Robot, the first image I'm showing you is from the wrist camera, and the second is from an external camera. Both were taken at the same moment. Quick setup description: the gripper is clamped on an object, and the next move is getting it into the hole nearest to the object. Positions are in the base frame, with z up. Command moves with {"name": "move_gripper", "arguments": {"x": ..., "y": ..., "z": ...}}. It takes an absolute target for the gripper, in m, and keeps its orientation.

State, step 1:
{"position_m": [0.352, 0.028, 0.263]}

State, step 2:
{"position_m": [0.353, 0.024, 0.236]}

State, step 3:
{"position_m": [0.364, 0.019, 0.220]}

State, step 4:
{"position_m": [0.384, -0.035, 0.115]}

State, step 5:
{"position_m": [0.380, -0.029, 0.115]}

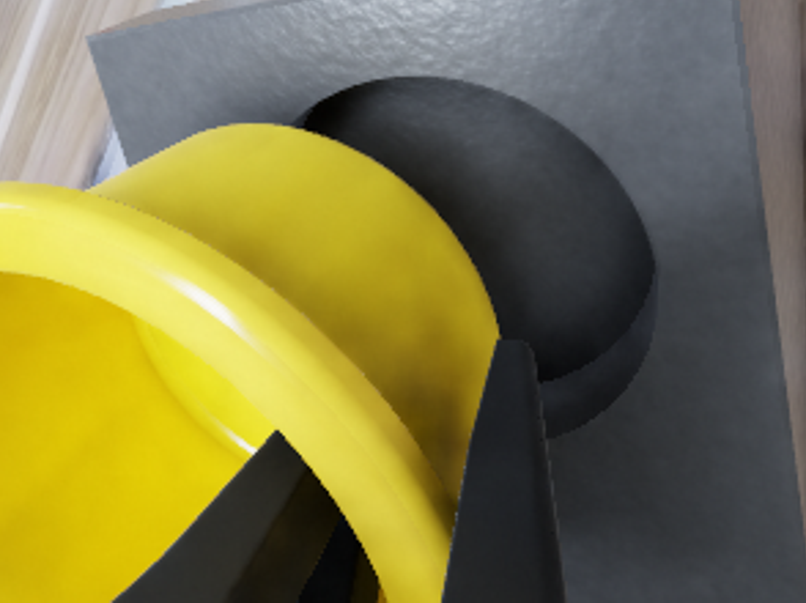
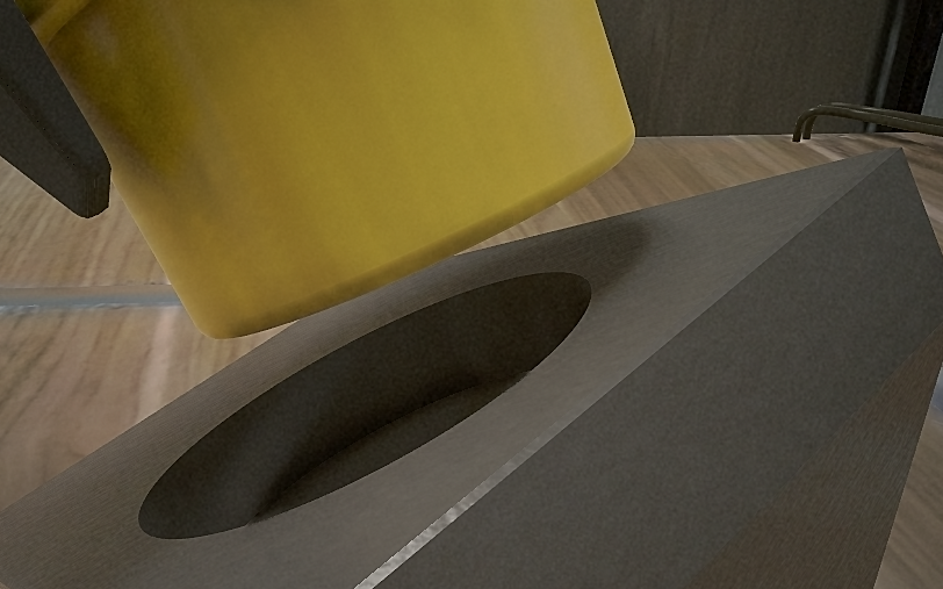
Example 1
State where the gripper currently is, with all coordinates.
[0.380, -0.029, 0.115]
